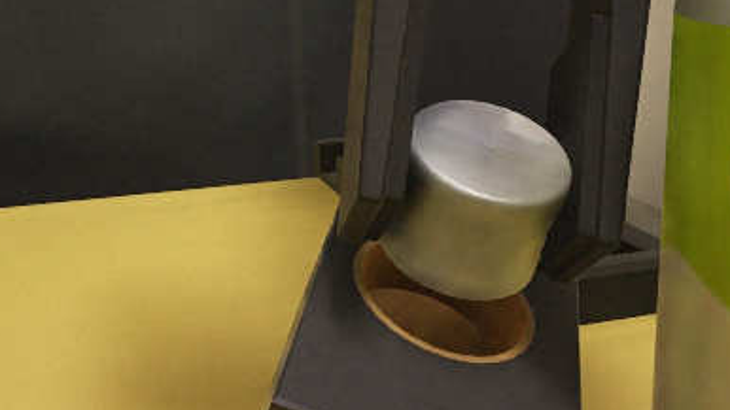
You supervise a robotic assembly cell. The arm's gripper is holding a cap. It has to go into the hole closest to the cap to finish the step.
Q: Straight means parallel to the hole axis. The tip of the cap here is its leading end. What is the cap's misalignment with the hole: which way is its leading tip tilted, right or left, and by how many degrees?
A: Right, 4 degrees
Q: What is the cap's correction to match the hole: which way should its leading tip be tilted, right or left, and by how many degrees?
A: Left, 4 degrees
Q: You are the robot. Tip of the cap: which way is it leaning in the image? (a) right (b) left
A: a
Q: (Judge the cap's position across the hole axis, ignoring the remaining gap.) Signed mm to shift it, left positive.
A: -2.0 mm
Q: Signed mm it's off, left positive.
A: 2.0 mm
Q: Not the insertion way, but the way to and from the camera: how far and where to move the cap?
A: 2.0 mm farther from the camera
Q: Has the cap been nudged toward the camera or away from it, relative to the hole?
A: Toward it
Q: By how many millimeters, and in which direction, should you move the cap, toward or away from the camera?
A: 2.0 mm away from the camera
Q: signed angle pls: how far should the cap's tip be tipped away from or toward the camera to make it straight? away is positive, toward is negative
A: -6°
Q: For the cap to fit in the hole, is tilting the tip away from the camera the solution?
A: No
